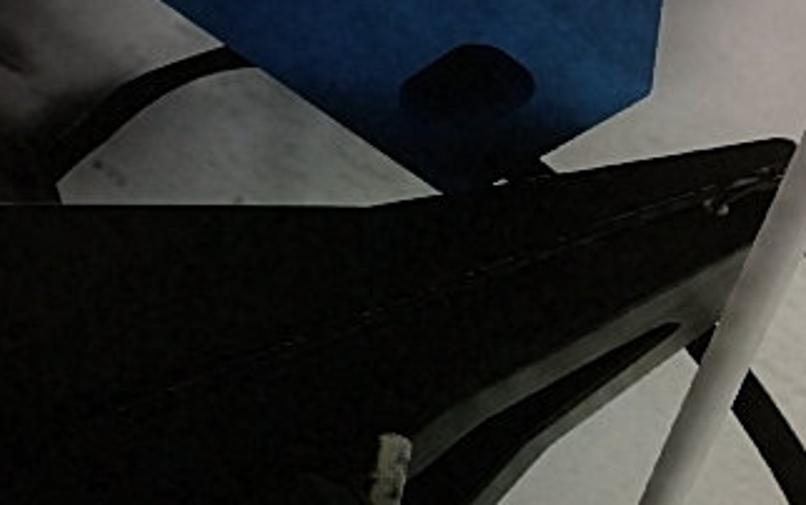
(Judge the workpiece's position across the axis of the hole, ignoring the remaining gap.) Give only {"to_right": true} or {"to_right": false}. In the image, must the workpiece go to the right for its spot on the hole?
{"to_right": true}

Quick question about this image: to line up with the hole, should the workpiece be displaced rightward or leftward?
It should be displaced rightward.

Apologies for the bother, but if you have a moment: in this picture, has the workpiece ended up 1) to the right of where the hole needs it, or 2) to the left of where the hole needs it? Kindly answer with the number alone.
2

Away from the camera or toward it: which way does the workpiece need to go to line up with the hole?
toward

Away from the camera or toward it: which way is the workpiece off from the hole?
away
